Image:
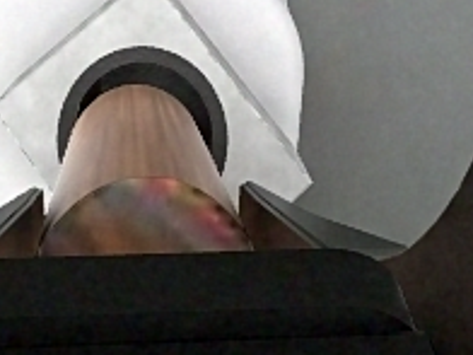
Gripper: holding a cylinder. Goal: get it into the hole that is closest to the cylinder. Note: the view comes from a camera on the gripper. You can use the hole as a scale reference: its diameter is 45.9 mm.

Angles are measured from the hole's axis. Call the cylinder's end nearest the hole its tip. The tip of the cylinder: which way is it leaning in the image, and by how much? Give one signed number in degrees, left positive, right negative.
3°
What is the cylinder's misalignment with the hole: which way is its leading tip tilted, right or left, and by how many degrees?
Left, 3 degrees
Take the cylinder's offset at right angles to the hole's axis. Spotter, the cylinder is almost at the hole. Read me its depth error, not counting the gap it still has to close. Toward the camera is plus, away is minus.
-6 mm
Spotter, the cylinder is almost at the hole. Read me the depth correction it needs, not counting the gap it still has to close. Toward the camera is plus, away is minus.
+6 mm
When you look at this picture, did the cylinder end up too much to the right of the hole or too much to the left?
left
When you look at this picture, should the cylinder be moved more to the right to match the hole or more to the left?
right
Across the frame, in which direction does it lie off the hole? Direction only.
left
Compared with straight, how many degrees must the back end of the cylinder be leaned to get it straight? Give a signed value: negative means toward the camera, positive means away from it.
+6°
